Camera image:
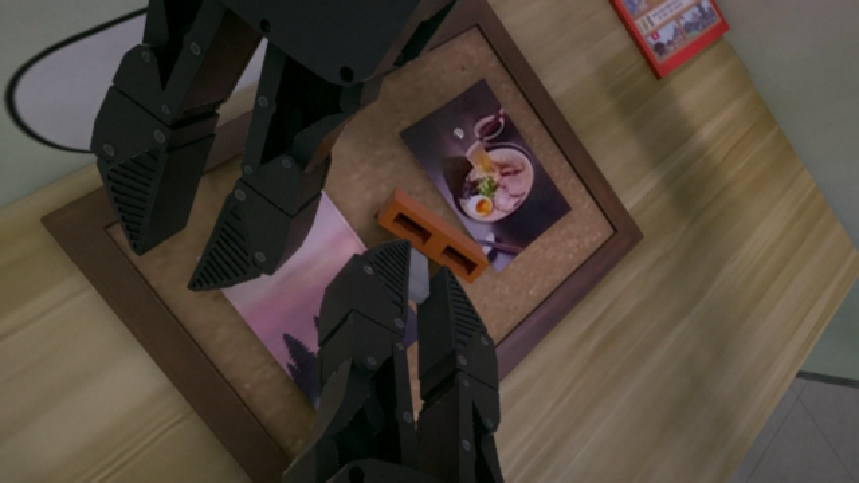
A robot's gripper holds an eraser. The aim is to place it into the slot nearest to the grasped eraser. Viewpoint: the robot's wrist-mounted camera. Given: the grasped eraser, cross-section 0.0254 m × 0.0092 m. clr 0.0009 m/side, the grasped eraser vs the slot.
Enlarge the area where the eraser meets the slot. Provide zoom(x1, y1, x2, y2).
zoom(340, 160, 480, 300)
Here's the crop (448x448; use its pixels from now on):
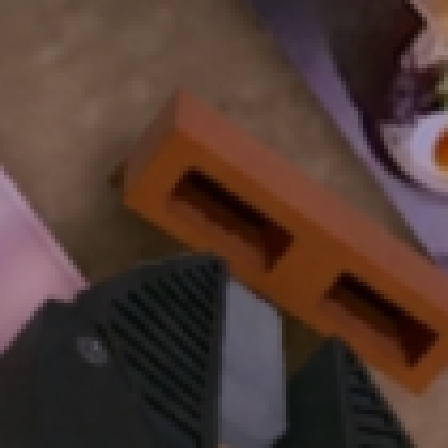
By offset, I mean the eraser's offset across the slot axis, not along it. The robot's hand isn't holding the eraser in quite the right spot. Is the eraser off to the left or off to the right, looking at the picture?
It's off to the left.
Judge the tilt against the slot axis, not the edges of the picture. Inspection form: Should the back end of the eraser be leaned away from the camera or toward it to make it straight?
The back end should be leaned 6° toward the camera.
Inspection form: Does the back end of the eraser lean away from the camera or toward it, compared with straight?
The back end leans 6° away from the camera.
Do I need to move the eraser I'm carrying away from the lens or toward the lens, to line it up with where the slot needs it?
I need to move it toward the lens.
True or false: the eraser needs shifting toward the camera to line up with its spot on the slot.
True
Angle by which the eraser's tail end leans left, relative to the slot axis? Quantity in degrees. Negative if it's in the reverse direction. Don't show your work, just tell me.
0
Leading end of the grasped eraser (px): (219, 294)
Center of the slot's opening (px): (229, 221)
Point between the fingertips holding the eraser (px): (236, 350)
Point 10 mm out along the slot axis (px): (230, 239)
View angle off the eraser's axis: 31°
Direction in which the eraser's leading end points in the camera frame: [-0.07, -0.48, 0.87]
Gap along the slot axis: 9.2 mm
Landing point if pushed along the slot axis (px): (218, 275)
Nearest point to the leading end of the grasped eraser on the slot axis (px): (230, 238)
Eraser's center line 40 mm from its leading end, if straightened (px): (221, 391)
